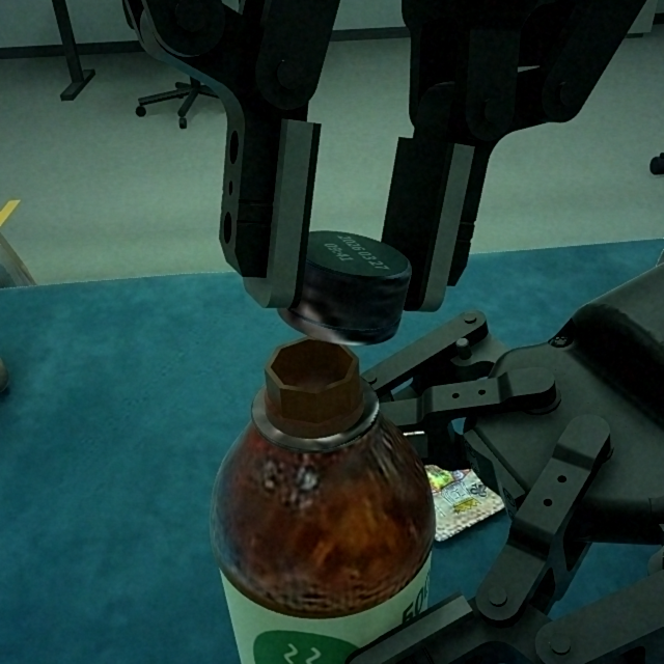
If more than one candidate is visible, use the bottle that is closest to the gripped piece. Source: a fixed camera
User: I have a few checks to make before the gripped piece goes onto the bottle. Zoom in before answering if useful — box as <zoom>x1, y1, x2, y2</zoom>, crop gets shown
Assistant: <zoom>160, 140, 440, 420</zoom>
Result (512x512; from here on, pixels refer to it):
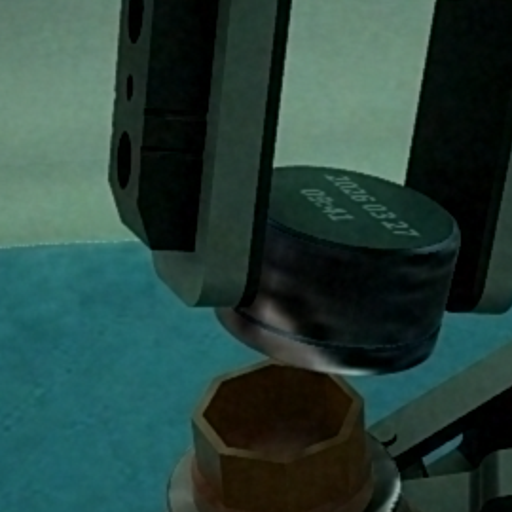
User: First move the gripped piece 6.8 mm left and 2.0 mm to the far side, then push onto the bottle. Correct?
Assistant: Not yet. Tilt the gripped piece's back end 12 deg left and 7 deg to the near side, pivoting on its bottom. Then make that move, and slide it straight on.
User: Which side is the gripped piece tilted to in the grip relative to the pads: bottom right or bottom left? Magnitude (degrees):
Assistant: right, 2 deg
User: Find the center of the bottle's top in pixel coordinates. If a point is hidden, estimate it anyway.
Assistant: [277, 406]
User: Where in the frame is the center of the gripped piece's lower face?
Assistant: [325, 320]
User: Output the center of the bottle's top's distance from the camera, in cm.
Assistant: 16.0 cm
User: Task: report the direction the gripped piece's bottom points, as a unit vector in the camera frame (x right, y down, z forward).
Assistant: [-0.18, 0.88, 0.45]
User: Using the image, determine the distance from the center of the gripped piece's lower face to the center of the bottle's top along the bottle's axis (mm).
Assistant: 14.9 mm
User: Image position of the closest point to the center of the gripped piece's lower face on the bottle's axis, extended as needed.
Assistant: [271, 313]
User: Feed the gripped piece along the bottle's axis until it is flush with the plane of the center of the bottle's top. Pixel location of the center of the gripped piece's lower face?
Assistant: [328, 413]
